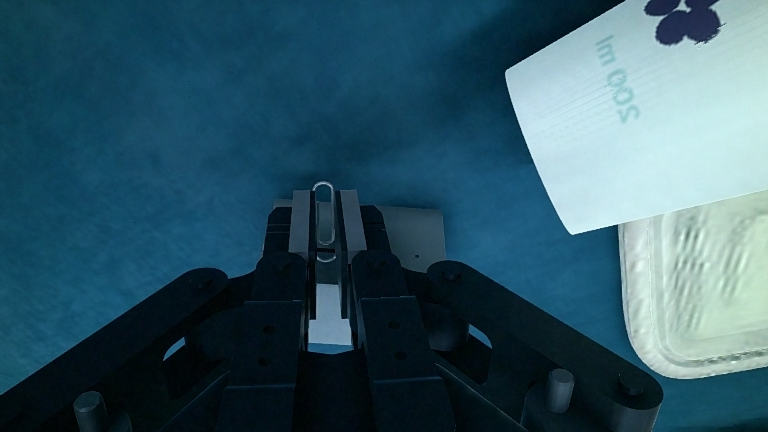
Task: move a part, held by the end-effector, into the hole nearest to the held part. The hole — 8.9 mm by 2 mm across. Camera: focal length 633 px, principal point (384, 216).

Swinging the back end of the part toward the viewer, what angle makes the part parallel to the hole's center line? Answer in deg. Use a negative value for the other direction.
11.8

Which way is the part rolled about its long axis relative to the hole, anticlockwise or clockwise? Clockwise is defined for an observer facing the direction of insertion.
anticlockwise

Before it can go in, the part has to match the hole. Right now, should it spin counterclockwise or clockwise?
clockwise

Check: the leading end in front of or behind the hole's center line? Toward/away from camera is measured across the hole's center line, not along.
in front

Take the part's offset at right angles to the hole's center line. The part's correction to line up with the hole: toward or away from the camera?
Away
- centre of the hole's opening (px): (326, 250)
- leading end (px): (326, 261)
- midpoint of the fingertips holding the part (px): (325, 228)
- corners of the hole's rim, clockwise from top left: (313, 247), (339, 249), (339, 253), (312, 251)
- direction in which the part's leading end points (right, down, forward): [-0.03, 0.89, 0.46]
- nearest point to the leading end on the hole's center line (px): (326, 245)
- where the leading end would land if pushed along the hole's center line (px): (326, 266)
